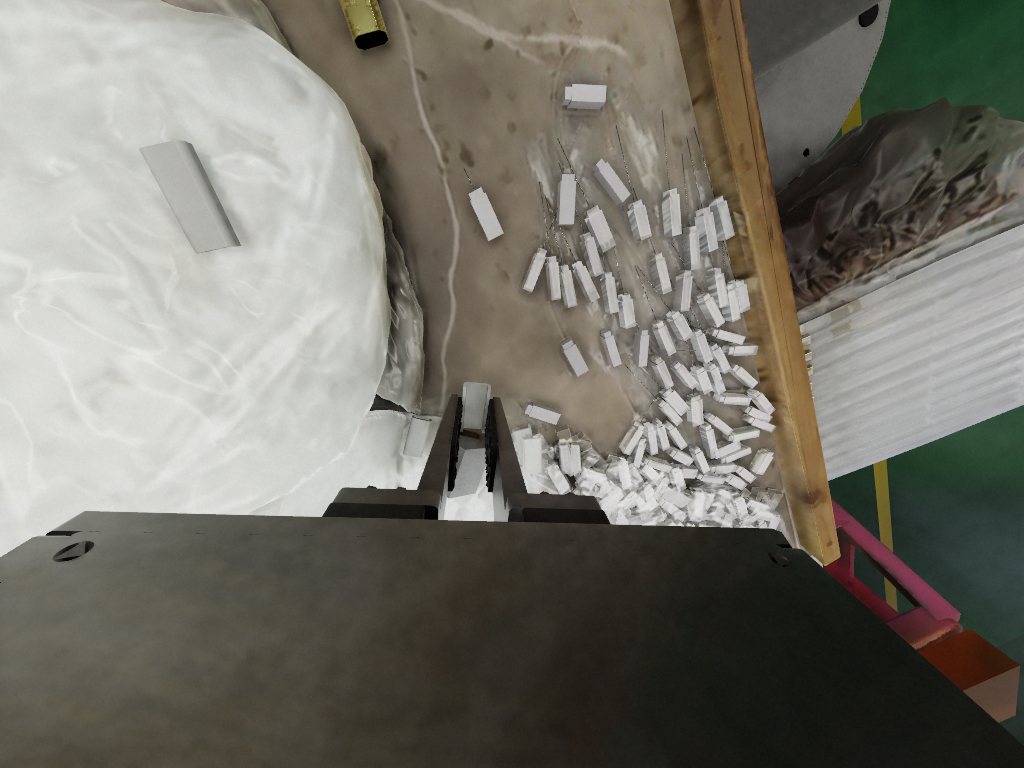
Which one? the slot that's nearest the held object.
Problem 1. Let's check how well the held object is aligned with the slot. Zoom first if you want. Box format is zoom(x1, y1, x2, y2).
zoom(430, 360, 530, 460)
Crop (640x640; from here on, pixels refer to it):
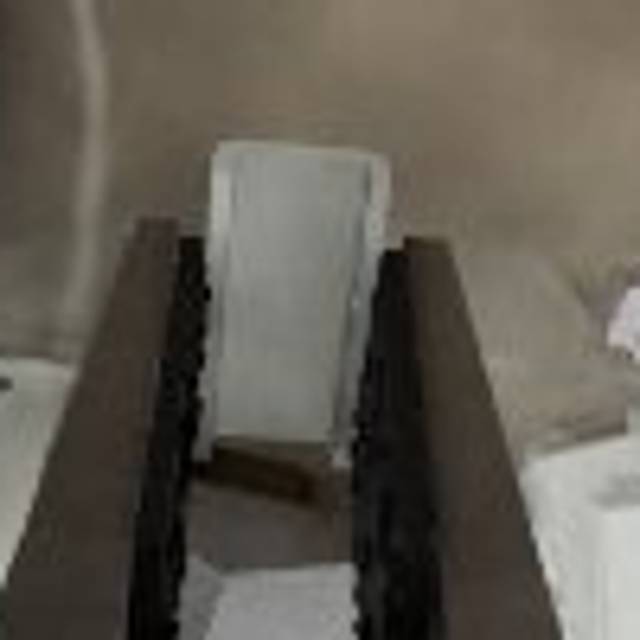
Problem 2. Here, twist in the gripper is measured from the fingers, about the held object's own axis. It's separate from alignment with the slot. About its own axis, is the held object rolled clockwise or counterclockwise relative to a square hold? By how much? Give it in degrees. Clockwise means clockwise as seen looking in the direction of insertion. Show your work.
Across its leading end, its midline runs from [192, 439] to [351, 450]
Square in the fingers, that would run from [192, 439] to [351, 450]
So it's rolled about 0°
Answer: 0°
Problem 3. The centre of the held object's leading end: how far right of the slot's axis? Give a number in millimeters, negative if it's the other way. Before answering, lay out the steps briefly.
Leading end at [272, 445], slot at [230, 468]
Gap along the axis ≈ 4.7 mm
Pushed straight in, it lands at [257, 489]
Its miss has a component of 31.8 px right
Scale that way ≈ 11.02 px/mm
Offset = 31.8 / 11.02 = 2.9 mm
Answer: 2.9
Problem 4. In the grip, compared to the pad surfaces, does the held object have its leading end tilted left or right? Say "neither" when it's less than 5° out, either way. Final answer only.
neither
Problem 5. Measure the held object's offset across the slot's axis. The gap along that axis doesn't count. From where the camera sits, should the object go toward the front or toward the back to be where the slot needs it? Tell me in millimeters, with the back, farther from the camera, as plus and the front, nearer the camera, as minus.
+2.2 mm
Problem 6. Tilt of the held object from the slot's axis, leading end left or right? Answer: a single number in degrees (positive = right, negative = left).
10
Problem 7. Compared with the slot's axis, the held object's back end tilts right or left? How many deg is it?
Left, 10°
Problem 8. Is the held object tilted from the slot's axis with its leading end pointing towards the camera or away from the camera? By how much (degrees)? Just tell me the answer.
Away, 17°
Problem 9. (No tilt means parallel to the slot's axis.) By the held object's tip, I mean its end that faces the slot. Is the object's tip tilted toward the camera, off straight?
No.
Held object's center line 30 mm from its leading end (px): [300, 177]
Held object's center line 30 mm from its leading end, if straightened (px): [375, 146]
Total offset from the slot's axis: 3.6 mm
